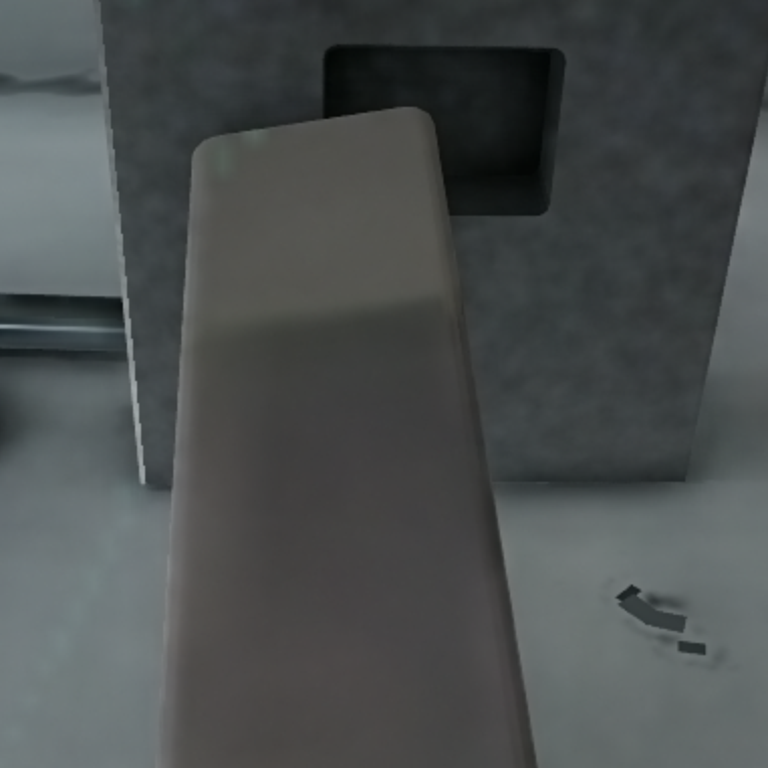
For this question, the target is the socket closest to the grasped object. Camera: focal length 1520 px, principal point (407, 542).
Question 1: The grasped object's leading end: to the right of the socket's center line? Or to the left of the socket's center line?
Left
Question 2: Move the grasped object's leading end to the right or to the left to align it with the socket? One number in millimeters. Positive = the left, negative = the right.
-18
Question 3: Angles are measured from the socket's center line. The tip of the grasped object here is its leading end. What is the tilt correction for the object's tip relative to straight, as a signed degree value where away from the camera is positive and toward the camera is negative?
+4°
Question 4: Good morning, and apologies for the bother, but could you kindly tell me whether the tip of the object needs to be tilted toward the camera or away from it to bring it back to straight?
Away
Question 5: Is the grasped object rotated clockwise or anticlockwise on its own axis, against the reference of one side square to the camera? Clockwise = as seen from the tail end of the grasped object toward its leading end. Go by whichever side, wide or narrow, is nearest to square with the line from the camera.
Anticlockwise
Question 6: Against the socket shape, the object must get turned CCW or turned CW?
CW
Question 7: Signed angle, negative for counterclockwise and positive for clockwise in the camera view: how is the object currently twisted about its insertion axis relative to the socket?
-10°
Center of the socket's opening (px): (441, 134)
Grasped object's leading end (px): (326, 195)
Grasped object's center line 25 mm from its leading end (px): (329, 296)
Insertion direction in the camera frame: [-0.05, -0.66, 0.75]
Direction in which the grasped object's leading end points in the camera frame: [-0.06, -0.70, 0.71]
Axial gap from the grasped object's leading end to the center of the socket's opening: 16 mm
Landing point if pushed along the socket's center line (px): (324, 144)
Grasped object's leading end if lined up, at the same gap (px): (449, 185)
